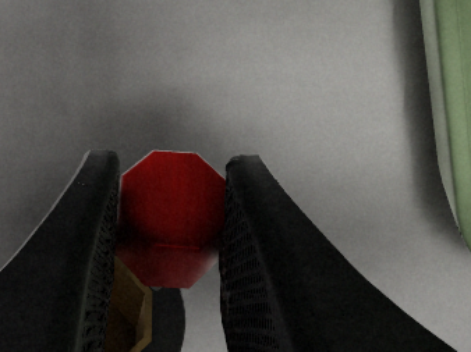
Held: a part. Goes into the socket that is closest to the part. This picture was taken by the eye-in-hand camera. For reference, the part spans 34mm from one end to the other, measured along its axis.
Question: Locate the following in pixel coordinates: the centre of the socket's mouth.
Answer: (92, 311)
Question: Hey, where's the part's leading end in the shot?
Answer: (155, 285)
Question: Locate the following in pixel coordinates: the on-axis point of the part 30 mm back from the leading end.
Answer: (173, 209)
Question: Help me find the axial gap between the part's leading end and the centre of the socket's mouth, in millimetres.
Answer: 14.5 mm
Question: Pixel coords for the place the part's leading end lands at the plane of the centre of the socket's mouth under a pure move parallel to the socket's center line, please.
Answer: (148, 314)
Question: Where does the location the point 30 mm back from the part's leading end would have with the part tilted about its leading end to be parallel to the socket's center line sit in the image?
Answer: (176, 208)
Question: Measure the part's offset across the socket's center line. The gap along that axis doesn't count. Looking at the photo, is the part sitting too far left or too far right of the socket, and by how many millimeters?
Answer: Too far right, 11.0 mm
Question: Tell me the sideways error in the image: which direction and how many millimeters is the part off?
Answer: Right, 11.0 mm
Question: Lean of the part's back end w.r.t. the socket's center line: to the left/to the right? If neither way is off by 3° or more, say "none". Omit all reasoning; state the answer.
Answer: none
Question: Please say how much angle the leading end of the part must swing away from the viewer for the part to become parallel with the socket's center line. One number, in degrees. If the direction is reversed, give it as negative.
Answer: -1
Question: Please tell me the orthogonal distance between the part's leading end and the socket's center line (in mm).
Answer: 11.2 mm
